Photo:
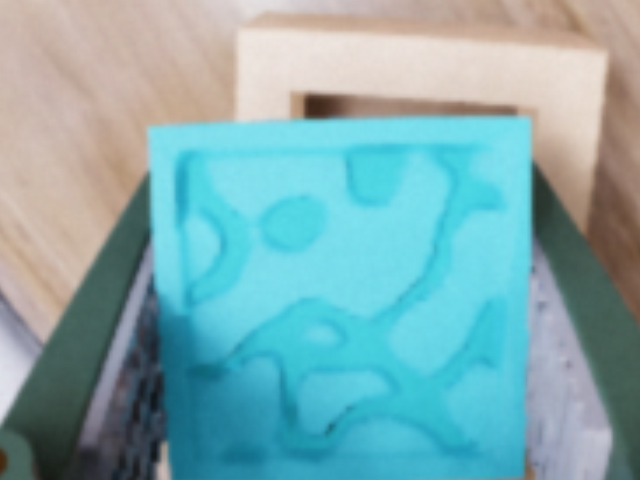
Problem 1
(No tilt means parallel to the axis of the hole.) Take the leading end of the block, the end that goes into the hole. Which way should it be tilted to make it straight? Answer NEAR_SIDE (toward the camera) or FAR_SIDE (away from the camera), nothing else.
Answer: NEAR_SIDE
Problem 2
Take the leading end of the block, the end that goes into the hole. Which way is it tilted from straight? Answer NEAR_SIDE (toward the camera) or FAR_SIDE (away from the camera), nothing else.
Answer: FAR_SIDE
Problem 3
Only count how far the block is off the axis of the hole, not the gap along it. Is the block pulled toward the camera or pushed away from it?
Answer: pulled
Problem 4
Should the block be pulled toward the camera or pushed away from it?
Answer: pushed
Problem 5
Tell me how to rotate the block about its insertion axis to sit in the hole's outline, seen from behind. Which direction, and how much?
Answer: Clockwise, 4 degrees
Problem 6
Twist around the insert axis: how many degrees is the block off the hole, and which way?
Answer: 4°, counterclockwise
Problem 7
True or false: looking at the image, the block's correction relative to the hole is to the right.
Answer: True
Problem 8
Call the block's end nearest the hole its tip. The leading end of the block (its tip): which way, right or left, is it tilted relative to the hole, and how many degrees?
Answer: Left, 3°
